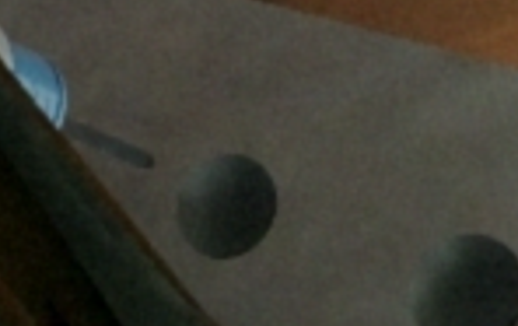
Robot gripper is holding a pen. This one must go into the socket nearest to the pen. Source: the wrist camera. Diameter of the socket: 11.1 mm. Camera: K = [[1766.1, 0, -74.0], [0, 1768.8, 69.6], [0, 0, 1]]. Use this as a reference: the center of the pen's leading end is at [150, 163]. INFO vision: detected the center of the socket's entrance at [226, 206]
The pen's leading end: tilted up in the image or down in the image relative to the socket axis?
Up
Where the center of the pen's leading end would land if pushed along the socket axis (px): [220, 208]
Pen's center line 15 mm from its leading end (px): [71, 128]
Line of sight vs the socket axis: 29°

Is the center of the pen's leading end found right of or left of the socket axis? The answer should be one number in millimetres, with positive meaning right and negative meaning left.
-0.6

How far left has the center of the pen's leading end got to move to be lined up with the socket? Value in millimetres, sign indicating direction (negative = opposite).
-0.6
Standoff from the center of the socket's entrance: 16.0 mm
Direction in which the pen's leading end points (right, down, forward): [0.57, 0.25, 0.78]
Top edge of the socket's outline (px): [222, 155]
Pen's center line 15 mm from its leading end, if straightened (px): [75, 115]
